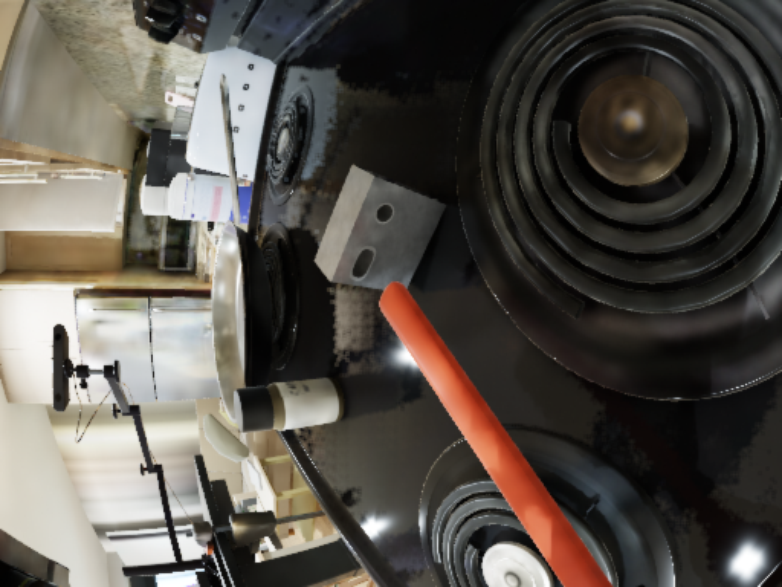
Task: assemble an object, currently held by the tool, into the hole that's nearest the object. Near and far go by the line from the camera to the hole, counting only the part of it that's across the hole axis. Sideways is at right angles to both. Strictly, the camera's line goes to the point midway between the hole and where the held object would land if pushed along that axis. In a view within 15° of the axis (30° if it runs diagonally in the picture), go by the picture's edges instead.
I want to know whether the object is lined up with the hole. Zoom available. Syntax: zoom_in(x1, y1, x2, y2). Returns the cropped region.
zoom_in(300, 210, 460, 370)
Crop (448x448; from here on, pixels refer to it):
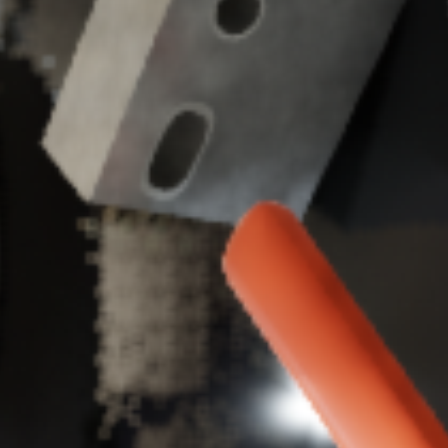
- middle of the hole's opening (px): (177, 151)
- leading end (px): (246, 226)
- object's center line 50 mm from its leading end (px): (387, 434)
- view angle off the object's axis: 47°
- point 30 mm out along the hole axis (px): (252, 225)
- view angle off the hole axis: 39°
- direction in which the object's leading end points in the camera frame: [-0.42, -0.61, 0.67]
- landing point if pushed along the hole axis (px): (170, 149)
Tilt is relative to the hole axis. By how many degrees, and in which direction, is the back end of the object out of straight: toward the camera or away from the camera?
2°, away from the camera
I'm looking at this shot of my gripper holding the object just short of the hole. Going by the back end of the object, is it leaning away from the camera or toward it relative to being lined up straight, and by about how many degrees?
Away from the camera, 2°
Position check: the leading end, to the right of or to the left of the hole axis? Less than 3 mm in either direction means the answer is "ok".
ok
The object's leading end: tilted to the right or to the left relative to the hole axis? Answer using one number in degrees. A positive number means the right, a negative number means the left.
8
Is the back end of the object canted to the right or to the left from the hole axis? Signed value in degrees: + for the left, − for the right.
8
